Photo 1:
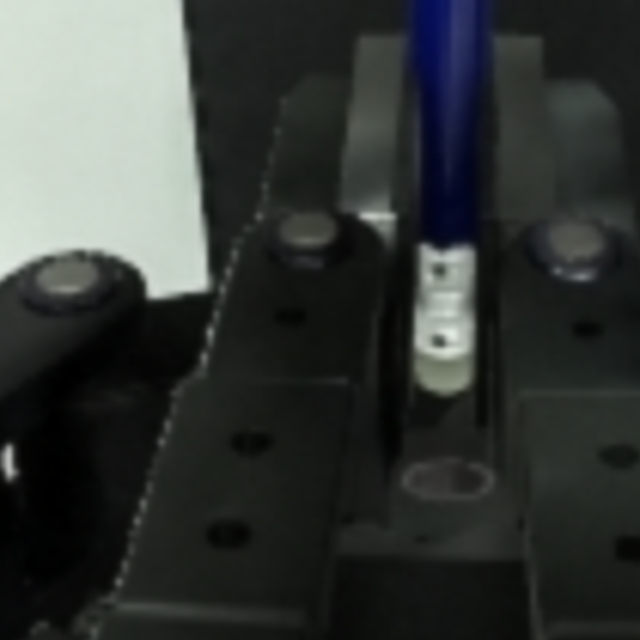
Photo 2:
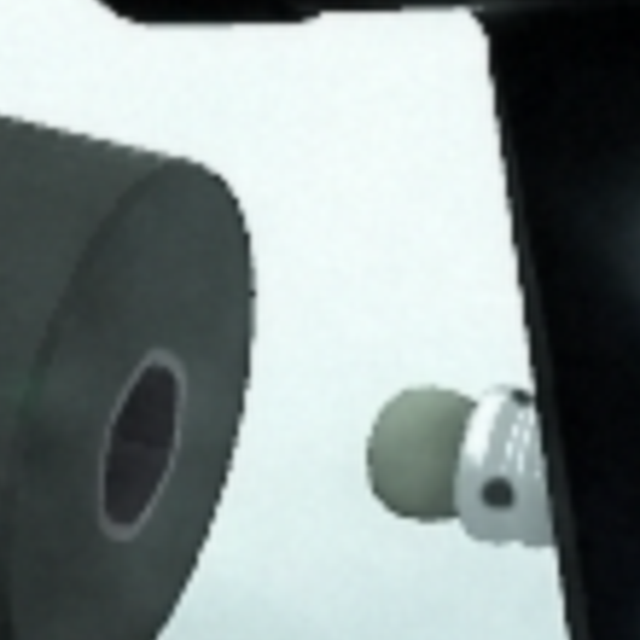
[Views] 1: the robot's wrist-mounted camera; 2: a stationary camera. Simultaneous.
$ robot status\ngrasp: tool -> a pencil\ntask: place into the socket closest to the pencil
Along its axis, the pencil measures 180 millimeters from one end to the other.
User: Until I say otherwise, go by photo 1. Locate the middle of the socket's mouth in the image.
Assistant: (447, 479)
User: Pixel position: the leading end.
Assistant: (444, 388)
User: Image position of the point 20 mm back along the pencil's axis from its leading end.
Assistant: (447, 209)
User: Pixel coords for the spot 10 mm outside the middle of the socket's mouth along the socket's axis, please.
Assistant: (447, 390)
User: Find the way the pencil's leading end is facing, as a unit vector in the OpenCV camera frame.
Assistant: [-0.01, 0.91, 0.41]
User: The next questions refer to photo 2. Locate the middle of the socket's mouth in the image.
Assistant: (141, 445)
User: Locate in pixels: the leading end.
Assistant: (371, 445)
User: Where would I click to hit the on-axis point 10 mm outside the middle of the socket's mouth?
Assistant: (334, 499)
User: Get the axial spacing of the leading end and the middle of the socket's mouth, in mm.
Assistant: 11.6
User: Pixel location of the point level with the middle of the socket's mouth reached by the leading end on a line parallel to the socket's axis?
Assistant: (144, 384)
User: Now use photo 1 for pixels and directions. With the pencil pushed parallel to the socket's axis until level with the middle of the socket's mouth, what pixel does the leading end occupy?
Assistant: (445, 494)
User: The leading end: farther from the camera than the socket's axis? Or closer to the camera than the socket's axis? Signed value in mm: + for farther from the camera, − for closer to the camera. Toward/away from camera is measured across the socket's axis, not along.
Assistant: -3.3
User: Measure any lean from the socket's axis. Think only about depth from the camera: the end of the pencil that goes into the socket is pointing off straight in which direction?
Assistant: Away from the camera
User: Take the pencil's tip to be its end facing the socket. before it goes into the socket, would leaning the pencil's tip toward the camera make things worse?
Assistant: no
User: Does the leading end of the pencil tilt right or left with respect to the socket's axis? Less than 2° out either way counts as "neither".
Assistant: neither
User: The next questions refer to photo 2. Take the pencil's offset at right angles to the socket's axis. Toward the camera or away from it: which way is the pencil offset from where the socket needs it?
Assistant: Toward
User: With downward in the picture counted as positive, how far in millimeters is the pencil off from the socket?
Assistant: -2.8 mm
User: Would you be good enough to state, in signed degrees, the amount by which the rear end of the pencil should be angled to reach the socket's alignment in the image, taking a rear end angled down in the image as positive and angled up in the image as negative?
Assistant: +6°
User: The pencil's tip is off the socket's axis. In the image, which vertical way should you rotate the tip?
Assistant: Up
